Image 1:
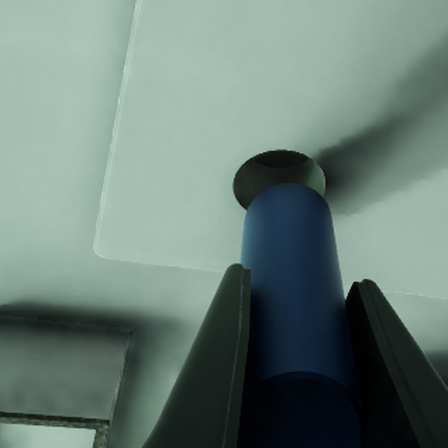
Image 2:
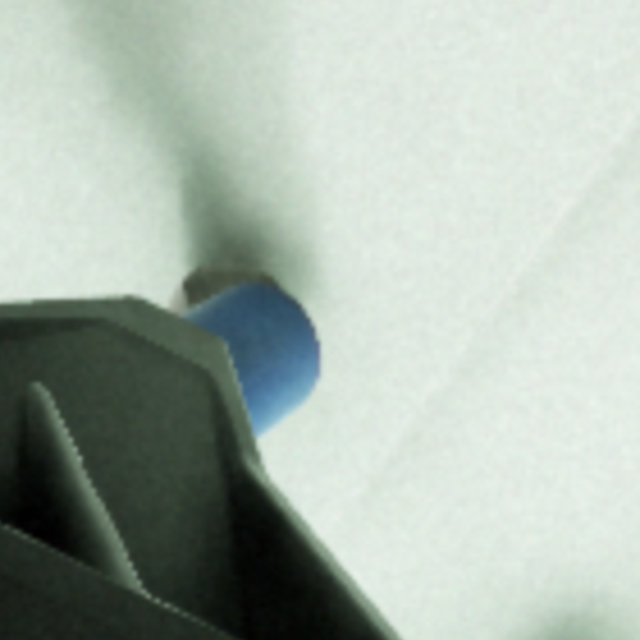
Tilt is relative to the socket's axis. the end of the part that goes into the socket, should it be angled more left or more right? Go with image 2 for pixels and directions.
left
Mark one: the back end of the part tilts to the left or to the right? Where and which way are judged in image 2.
left
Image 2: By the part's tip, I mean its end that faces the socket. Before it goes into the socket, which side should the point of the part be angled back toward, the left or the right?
It should be angled back toward the left.
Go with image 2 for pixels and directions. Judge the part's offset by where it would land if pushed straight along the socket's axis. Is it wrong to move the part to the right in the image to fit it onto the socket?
Yes
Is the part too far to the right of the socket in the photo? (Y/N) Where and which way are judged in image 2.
Y
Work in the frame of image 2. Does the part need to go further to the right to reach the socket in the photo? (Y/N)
N
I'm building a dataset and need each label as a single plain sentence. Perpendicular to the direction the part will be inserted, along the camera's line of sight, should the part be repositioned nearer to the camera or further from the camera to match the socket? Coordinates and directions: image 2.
It should be repositioned further from the camera.
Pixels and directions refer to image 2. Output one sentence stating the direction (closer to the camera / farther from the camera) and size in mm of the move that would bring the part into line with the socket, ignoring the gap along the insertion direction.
Move it 1.2 mm farther from the camera.
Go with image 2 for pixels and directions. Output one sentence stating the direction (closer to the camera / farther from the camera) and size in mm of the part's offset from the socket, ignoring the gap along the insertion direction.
The part is 1.2 mm closer to the camera.
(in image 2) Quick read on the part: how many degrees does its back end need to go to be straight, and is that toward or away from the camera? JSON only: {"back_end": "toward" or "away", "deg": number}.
{"back_end": "away", "deg": 4}
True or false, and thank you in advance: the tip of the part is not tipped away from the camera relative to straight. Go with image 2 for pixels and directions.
False
